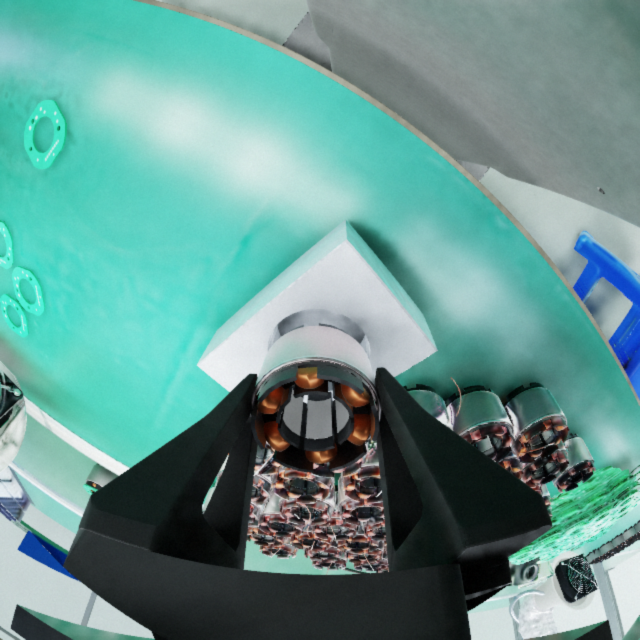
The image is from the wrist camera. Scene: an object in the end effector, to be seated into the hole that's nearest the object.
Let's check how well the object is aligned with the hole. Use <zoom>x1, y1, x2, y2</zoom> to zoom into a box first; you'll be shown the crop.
<zoom>190, 240, 450, 500</zoom>
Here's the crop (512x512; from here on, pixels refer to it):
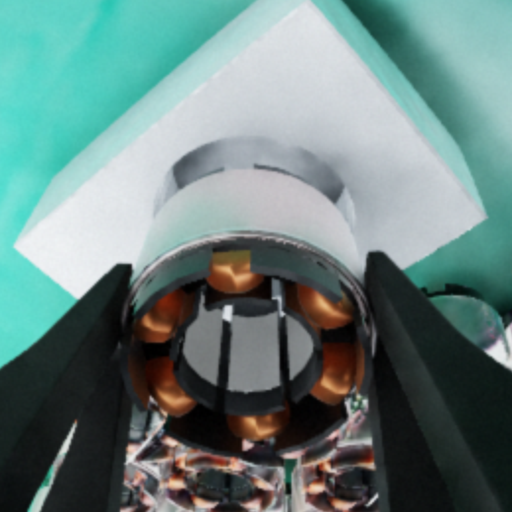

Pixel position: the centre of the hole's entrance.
[253, 224]

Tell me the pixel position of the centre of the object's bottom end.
[250, 252]

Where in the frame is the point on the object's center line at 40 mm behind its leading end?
[246, 369]

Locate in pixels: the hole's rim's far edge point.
[244, 297]

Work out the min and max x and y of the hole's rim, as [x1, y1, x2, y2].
[153, 135, 354, 298]

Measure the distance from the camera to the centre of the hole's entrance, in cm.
14.3 cm

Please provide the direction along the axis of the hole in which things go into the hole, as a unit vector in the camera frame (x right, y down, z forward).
[0.06, -0.51, 0.85]

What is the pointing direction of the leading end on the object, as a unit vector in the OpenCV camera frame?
[0.01, -0.34, 0.94]

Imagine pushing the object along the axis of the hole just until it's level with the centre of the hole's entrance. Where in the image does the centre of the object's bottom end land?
[253, 225]

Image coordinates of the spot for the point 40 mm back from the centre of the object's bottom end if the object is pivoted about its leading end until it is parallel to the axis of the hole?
[233, 401]

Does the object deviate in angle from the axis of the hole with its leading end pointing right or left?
Left

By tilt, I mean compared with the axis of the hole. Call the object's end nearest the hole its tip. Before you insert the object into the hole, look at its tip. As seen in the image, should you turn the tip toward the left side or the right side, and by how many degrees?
The right side, 2 degrees

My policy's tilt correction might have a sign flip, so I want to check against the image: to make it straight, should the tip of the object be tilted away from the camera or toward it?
The tip should be tilted toward the camera.

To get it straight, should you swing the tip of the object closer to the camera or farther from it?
closer
